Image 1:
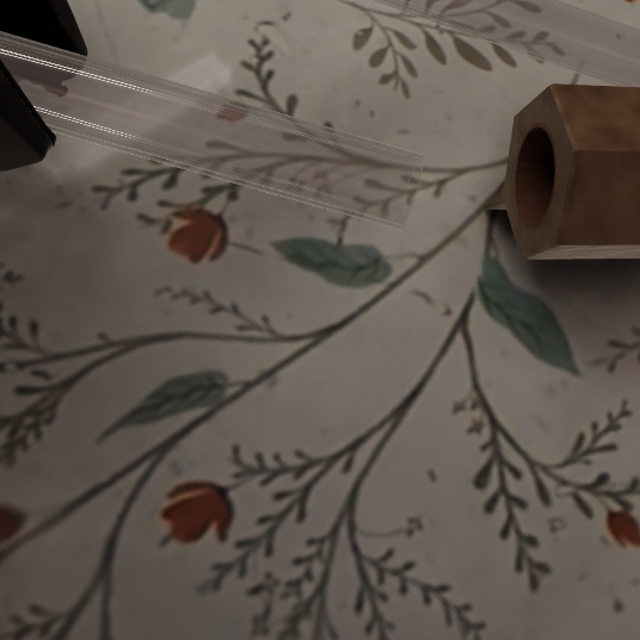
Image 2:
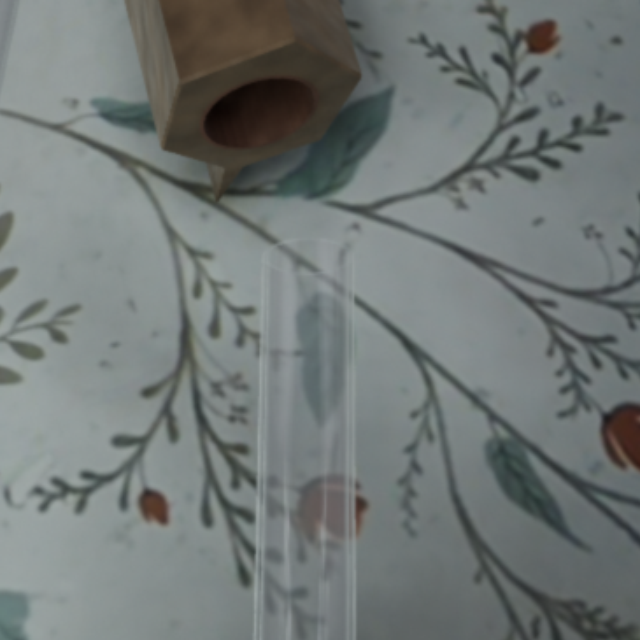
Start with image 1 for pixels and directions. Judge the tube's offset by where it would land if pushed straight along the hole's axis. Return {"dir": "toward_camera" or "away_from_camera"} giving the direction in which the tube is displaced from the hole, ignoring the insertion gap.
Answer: {"dir": "away_from_camera"}

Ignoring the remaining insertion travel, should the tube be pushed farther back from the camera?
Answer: No.

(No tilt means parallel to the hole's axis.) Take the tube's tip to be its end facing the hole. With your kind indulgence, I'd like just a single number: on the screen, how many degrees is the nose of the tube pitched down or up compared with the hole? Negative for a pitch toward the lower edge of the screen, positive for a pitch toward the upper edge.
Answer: -15°

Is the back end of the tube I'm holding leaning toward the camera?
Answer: No.

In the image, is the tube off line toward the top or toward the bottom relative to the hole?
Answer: Toward the bottom
